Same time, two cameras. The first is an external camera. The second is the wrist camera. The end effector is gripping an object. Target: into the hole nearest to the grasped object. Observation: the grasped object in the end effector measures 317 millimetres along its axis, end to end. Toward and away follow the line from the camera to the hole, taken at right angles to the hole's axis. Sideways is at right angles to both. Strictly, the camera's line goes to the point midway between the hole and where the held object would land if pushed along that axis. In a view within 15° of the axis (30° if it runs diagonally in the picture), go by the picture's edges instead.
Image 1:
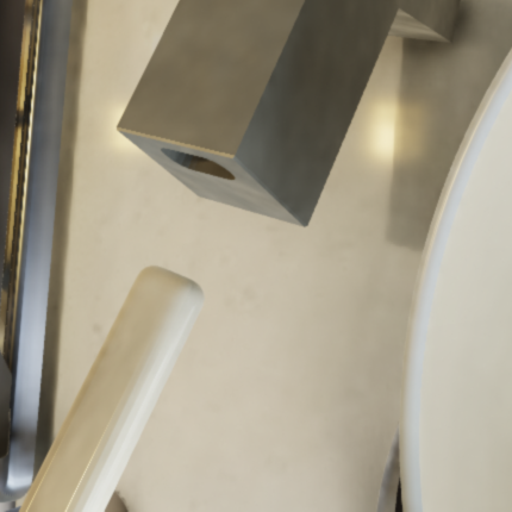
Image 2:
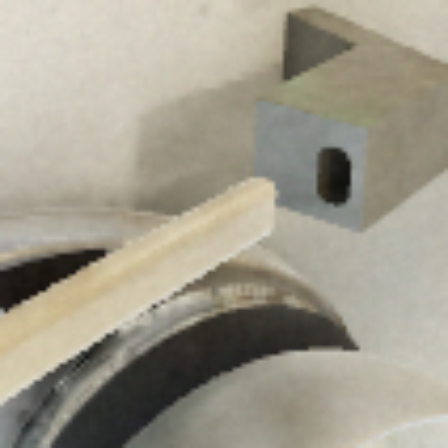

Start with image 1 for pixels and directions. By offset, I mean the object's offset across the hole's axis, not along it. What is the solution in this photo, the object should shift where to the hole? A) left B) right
A

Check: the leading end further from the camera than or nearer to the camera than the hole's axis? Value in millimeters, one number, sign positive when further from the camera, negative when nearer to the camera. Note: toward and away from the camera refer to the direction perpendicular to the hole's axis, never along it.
5

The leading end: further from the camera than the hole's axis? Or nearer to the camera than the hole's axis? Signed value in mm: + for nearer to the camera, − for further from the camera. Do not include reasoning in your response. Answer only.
-5

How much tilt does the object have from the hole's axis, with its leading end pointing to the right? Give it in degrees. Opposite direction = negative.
0.9
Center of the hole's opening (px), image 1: (197, 164)
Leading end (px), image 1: (177, 273)
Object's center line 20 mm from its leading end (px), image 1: (133, 368)
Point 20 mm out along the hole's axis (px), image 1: (155, 255)
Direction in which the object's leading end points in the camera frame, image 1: [0.42, -0.88, 0.20]
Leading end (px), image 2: (266, 202)
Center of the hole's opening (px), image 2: (333, 176)
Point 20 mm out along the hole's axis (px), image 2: (292, 203)
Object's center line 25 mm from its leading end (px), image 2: (205, 236)
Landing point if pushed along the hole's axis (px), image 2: (310, 174)
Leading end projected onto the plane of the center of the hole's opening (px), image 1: (220, 180)

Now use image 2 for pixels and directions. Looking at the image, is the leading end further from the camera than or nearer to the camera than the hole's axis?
Further

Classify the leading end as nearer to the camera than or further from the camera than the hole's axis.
Further

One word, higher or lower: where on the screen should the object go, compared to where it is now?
lower

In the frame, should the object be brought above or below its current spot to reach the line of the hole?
Below
